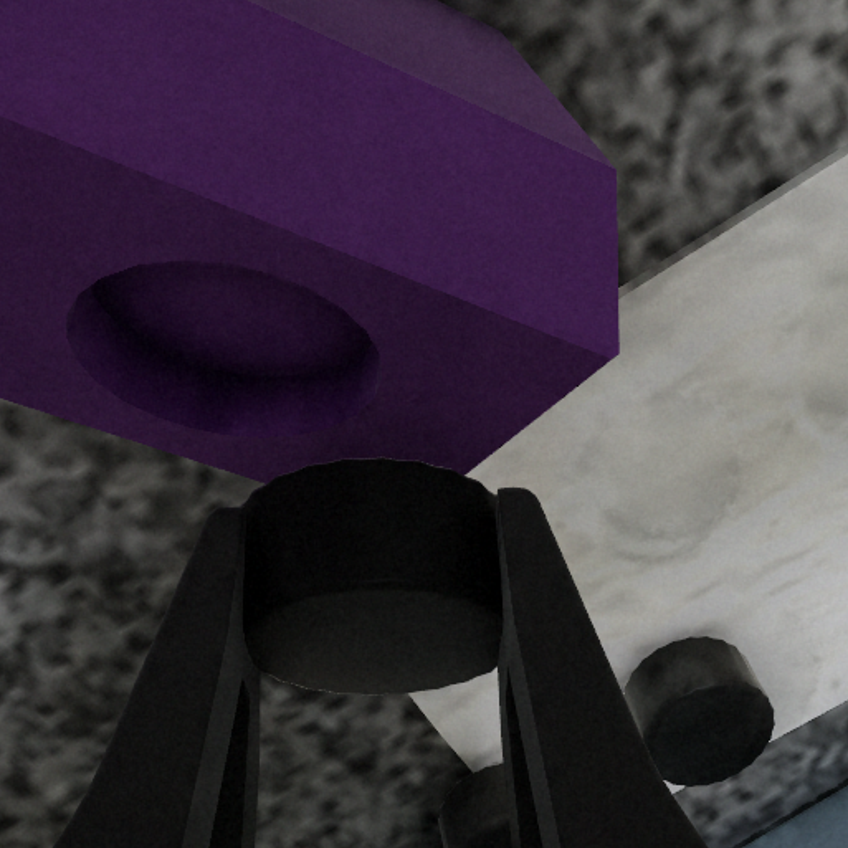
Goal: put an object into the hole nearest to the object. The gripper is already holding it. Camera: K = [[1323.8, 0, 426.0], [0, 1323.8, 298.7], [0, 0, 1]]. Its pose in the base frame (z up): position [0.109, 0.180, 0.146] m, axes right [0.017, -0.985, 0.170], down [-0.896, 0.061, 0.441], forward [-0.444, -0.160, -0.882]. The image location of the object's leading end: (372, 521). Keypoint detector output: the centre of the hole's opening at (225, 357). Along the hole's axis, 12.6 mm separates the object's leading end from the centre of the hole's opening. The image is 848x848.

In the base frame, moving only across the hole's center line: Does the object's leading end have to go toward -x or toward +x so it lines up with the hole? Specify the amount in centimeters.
+x, 0.78 cm

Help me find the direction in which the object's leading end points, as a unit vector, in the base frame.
[0.44, -0.10, -0.89]

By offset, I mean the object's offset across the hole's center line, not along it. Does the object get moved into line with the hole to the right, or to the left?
left

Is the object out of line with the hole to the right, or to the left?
right

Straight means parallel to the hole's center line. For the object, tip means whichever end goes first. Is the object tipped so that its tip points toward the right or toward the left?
Its tip points toward the left.

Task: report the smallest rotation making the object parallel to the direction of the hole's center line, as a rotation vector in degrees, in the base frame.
[-6, -1, -3]

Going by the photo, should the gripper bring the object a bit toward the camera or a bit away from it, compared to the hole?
A bit toward the camera, 6.0 mm.

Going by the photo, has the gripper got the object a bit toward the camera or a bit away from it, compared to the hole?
A bit away from the camera, 6.0 mm.

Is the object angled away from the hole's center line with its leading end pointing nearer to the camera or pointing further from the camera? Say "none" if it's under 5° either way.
none

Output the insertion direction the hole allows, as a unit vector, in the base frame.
[0.45, -0.22, -0.87]
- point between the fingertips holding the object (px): (372, 530)
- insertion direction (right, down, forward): [0.07, -0.80, 0.60]
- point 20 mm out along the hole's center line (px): (188, 539)
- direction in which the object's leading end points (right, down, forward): [-0.04, -0.80, 0.60]
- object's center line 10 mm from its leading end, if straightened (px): (362, 617)
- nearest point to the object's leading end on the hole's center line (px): (203, 468)
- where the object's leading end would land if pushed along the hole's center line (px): (384, 412)
